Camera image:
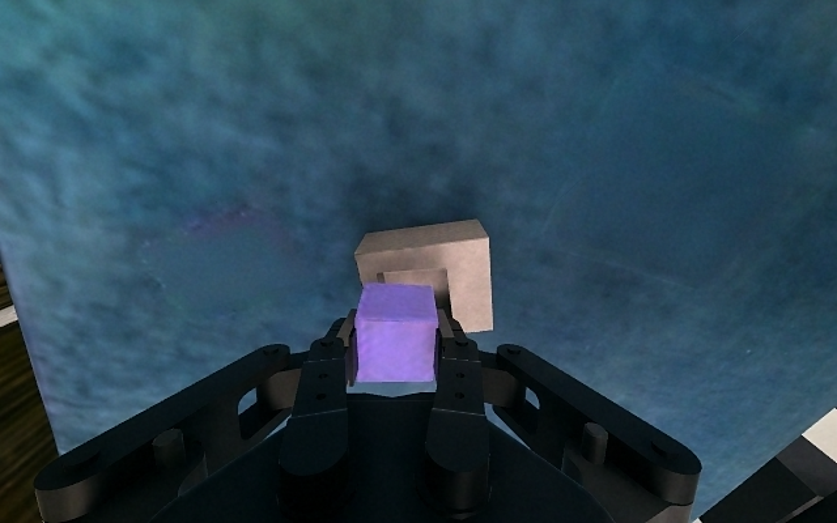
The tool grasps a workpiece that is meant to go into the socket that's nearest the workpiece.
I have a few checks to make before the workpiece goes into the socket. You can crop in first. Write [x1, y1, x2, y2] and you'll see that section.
[310, 190, 500, 380]
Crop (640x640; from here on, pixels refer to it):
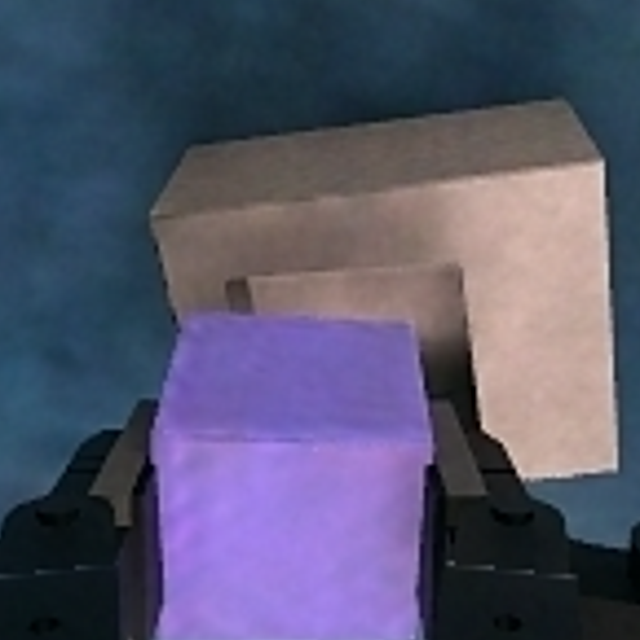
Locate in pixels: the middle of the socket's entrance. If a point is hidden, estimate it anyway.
[356, 367]
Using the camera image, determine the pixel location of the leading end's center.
[297, 405]
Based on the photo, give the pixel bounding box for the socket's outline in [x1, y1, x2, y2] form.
[219, 252, 483, 471]
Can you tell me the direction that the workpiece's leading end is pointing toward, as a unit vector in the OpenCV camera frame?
[-0.04, -0.40, 0.91]
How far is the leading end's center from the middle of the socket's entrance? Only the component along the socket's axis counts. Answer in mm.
17.3 mm
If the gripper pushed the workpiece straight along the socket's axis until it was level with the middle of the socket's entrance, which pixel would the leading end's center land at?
[305, 353]
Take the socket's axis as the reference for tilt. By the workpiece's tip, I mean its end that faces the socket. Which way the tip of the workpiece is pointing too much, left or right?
It points too much to the left.
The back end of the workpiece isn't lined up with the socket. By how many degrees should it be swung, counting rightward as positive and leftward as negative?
-4°
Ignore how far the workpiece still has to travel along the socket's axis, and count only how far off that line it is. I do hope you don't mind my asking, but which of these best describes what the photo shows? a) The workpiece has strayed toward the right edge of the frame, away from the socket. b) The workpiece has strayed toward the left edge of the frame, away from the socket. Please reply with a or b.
b
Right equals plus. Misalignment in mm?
-9.7 mm
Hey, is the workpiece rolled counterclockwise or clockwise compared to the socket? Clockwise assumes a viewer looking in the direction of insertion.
clockwise
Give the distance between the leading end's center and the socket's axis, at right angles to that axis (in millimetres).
9.8
